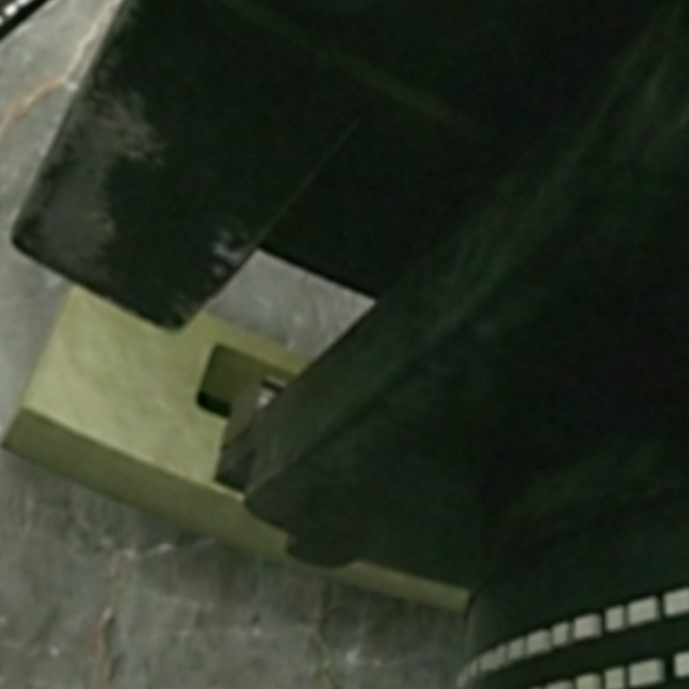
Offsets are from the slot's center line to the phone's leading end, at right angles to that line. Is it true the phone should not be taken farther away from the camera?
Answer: Yes
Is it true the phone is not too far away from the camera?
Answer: No
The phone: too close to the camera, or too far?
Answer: Too far
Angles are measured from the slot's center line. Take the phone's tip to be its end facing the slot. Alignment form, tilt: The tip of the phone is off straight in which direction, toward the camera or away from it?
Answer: The tip is off straight by 8° toward the camera.
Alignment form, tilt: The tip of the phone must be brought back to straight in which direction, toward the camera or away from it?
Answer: The tip must be brought back 8° away from the camera.
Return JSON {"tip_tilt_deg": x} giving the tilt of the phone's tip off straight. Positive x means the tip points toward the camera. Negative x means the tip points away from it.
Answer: {"tip_tilt_deg": 8}
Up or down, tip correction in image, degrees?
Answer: Up 5°
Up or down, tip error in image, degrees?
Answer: Down 5°
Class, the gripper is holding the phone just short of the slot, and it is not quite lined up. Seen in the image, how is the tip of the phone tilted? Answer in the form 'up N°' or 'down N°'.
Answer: down 5°
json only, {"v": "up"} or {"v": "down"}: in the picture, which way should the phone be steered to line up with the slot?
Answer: {"v": "down"}
